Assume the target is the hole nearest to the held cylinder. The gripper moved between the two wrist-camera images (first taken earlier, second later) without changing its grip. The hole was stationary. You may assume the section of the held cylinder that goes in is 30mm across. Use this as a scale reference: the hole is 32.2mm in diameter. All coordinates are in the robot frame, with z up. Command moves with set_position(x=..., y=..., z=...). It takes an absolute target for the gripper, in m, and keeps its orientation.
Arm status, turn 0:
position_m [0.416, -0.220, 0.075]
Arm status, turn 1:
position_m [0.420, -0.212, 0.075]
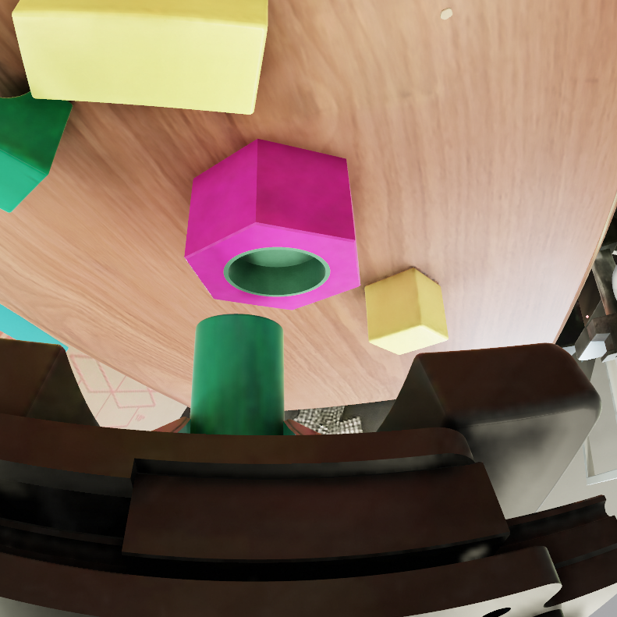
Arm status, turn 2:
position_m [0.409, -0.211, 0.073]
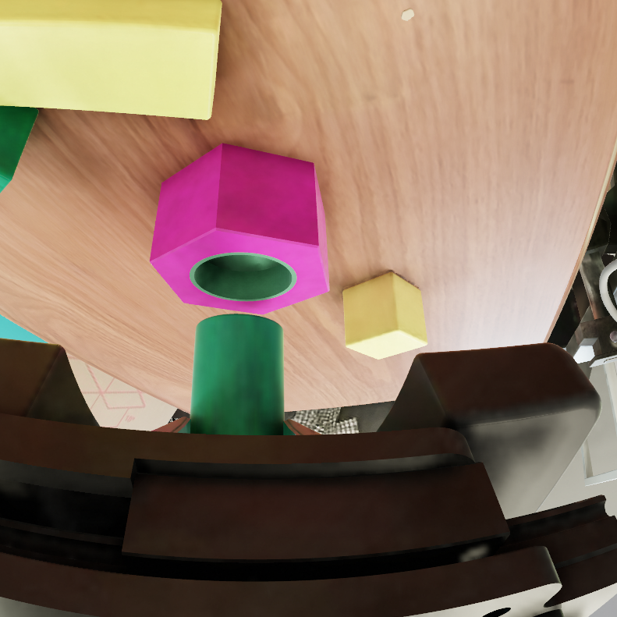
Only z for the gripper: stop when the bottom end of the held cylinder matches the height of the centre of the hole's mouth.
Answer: set_position(x=0.409, y=-0.211, z=0.061)
